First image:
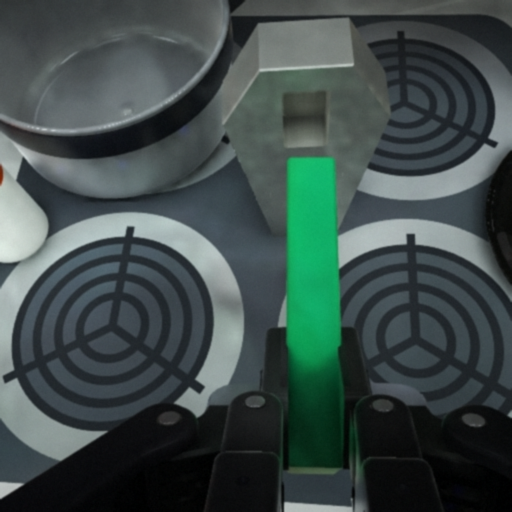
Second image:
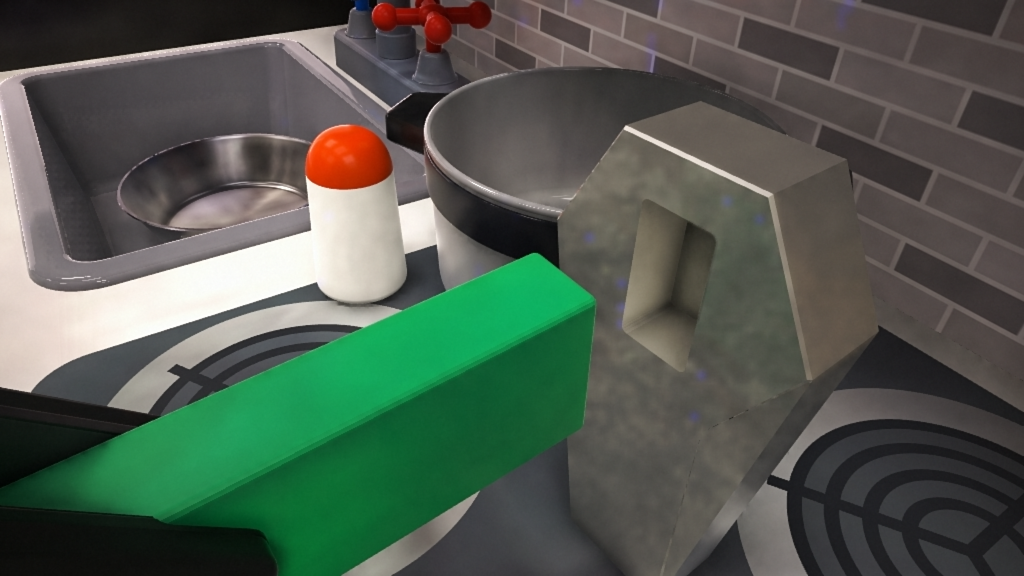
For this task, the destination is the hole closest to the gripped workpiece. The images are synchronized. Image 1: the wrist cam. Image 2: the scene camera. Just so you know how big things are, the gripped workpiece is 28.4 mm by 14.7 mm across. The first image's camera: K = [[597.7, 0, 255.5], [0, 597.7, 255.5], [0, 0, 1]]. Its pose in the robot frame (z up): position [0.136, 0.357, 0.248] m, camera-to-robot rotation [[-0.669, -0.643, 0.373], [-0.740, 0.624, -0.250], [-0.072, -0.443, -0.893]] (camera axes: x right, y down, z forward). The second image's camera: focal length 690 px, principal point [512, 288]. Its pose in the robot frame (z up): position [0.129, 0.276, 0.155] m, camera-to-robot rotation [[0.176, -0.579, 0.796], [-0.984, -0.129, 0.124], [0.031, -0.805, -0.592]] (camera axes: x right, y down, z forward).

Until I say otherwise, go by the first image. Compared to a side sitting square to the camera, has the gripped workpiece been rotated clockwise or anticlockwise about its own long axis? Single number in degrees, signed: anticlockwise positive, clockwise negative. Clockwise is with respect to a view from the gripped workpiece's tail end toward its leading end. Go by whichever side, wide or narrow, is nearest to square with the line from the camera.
-3
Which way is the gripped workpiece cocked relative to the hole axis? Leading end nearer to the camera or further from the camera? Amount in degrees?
3° nearer
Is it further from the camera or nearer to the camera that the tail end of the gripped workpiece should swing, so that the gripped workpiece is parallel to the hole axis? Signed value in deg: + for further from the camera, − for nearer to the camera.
-3
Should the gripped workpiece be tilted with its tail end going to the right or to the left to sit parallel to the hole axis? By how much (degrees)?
2° right
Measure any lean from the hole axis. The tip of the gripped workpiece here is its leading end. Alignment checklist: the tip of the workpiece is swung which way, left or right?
right
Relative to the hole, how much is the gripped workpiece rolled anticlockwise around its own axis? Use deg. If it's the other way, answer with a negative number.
-1
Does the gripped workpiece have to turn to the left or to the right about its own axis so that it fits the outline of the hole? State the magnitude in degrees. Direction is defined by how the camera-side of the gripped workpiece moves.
1° left
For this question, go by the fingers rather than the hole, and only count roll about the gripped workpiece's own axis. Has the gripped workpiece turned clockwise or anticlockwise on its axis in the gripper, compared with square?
clockwise
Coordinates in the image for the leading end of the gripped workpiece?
[309, 179]
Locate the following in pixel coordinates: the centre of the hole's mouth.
[306, 120]
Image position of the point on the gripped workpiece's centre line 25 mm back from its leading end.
[310, 249]
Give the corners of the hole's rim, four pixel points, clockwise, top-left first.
[281, 92], [331, 89], [327, 145], [284, 148]
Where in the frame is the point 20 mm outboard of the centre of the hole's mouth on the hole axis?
[308, 169]
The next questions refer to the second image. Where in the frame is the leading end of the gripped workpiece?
[562, 341]
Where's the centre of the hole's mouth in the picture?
[664, 288]
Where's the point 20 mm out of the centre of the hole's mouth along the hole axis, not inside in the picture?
[580, 331]
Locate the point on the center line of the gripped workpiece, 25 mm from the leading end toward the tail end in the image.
[426, 413]
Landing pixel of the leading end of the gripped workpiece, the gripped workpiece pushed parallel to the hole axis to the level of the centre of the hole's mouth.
[663, 289]
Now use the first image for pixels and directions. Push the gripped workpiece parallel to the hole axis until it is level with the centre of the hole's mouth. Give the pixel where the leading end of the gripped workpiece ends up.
[305, 121]
